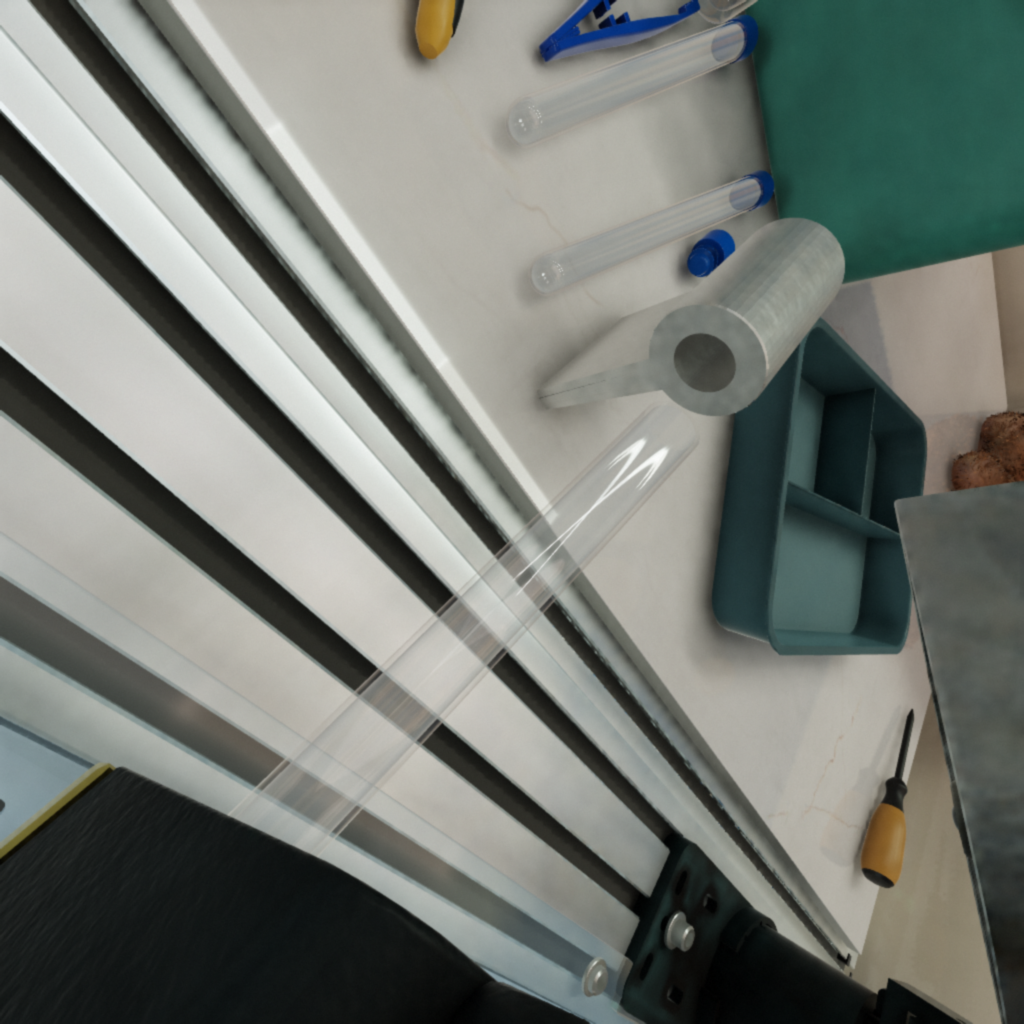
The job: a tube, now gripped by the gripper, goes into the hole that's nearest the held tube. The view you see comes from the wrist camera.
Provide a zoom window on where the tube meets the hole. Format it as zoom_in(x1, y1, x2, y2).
zoom_in(490, 270, 830, 610)
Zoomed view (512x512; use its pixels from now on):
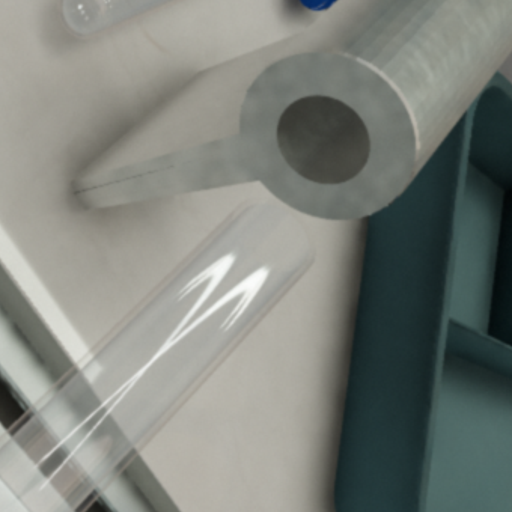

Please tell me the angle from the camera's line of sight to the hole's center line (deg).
37

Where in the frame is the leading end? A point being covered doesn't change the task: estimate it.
(273, 237)

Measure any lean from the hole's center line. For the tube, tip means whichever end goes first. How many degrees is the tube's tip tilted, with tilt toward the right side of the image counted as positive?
2°

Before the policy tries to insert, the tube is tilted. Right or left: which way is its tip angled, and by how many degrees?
Right, 2 degrees

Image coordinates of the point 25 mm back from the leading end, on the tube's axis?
(170, 342)

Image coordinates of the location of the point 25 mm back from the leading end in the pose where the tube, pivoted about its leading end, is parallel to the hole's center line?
(182, 341)

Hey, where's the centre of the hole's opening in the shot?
(321, 141)

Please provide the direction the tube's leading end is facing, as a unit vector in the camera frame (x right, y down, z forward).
[0.67, -0.62, 0.41]

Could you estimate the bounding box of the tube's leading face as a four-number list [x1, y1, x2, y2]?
[233, 196, 316, 276]

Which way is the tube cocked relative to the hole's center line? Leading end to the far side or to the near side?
near side

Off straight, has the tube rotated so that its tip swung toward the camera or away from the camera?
Toward the camera

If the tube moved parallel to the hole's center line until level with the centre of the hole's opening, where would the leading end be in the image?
(349, 150)

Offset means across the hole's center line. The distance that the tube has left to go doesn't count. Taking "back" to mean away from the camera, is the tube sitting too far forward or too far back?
too far forward

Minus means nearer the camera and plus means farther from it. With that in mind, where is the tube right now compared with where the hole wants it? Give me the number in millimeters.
-2 mm

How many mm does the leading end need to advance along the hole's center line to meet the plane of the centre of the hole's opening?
26 mm

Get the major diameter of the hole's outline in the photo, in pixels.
97

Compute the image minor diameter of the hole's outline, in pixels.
84
